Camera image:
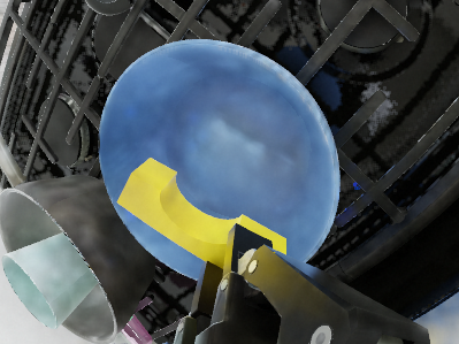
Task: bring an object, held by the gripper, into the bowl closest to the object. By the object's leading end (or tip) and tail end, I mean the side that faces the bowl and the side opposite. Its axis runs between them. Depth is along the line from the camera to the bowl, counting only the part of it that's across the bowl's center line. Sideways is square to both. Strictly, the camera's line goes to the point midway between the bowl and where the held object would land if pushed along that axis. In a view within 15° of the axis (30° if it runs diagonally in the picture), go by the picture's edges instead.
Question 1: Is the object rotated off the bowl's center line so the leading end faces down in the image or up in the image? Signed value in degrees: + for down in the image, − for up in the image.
-8
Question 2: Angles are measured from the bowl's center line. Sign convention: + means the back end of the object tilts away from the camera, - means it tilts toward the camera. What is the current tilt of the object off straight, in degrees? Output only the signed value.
-8
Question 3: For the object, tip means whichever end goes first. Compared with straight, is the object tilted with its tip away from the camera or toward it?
It's tilted with its tip away from the camera.
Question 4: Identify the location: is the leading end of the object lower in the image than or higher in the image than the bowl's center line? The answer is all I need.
lower
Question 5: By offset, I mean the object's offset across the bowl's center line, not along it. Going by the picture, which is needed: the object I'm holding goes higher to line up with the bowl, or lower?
higher
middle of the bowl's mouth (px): (197, 180)
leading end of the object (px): (209, 213)
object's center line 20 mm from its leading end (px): (200, 231)
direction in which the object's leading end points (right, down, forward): [0.20, -0.19, 0.96]
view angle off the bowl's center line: 36°
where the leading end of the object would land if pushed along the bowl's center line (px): (219, 202)
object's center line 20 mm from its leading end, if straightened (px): (192, 230)
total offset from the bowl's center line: 19 mm
